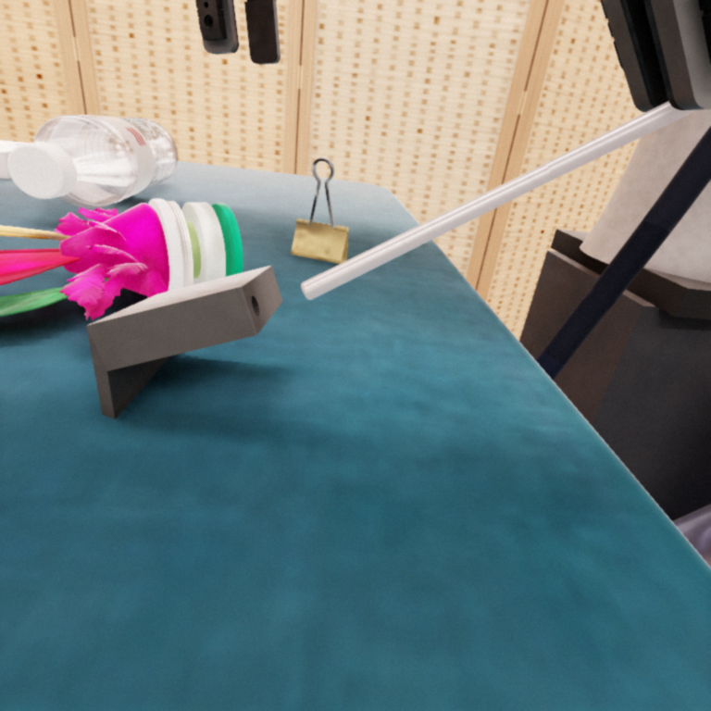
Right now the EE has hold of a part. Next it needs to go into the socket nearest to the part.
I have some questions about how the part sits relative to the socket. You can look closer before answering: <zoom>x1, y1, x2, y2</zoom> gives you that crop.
<zoom>170, 80, 460, 370</zoom>
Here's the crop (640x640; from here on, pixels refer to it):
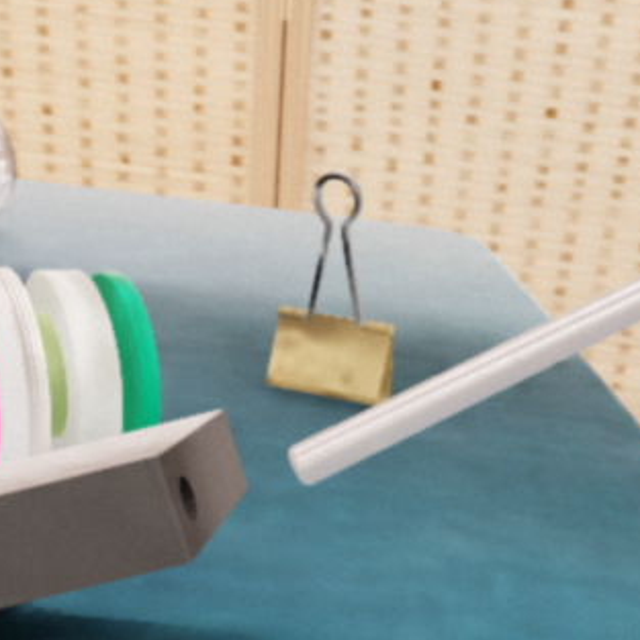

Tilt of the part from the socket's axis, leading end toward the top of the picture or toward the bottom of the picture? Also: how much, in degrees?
Down, 12°

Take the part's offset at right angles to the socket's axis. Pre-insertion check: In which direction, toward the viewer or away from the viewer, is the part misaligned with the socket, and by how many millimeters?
Toward the viewer, 7.0 mm

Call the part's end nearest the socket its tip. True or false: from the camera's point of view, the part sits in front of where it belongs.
True

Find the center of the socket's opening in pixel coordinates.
[188, 499]

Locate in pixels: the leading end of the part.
[295, 468]

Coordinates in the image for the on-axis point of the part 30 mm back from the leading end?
[559, 338]

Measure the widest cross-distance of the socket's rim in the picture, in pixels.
48 px

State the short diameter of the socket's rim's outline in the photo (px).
13 px

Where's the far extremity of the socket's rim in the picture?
[194, 497]

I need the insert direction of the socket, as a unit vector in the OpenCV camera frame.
[-0.97, 0.23, 0.08]

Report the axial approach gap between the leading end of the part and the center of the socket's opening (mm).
13.7 mm

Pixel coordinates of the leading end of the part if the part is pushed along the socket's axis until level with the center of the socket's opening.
[169, 499]

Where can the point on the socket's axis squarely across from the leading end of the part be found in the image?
[306, 470]
